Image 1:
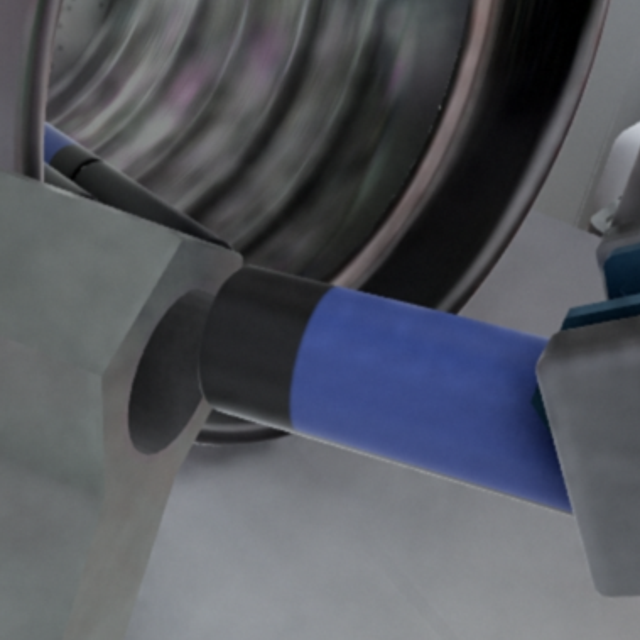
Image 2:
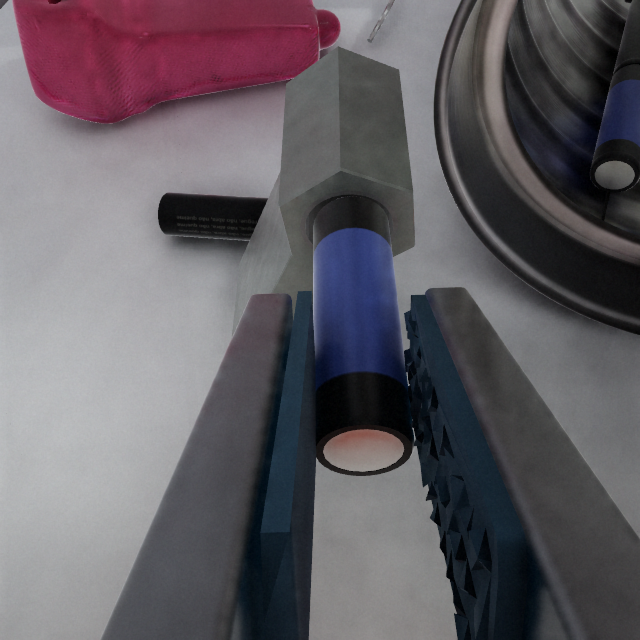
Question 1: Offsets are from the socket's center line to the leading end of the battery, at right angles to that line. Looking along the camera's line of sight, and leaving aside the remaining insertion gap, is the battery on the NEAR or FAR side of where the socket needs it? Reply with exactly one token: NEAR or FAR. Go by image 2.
NEAR

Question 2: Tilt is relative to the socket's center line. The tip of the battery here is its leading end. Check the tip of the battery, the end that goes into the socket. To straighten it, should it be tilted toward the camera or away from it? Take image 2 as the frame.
Toward the camera

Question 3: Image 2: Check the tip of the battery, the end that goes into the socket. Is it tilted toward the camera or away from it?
Away from it

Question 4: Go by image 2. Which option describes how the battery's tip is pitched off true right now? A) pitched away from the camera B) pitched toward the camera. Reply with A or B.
A
